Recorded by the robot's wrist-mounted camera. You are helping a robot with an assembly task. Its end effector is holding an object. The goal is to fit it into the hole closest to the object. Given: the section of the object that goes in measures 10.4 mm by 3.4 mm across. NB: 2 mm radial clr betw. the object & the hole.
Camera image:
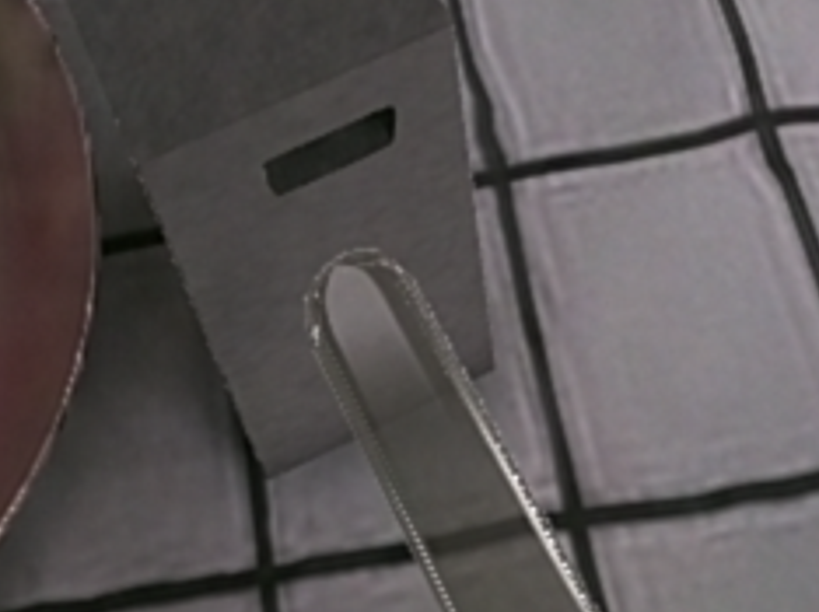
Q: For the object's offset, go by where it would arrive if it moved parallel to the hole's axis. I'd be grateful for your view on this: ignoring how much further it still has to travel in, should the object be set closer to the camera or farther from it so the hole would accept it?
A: farther
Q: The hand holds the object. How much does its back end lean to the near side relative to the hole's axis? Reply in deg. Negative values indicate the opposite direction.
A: 1.2
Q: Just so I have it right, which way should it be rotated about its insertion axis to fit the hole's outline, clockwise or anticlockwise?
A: Clockwise
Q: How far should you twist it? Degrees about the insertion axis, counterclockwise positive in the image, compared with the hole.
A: -18.6
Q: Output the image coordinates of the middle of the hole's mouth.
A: x=331, y=152
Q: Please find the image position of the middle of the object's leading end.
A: x=338, y=264
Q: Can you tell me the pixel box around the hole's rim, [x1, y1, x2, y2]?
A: [261, 106, 396, 194]
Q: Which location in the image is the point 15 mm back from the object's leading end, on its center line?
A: x=417, y=413
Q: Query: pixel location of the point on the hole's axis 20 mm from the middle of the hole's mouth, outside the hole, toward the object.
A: x=422, y=327
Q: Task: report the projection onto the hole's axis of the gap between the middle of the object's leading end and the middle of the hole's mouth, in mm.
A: 15.4
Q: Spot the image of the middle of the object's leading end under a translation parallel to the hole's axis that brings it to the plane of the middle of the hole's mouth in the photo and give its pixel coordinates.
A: x=271, y=128
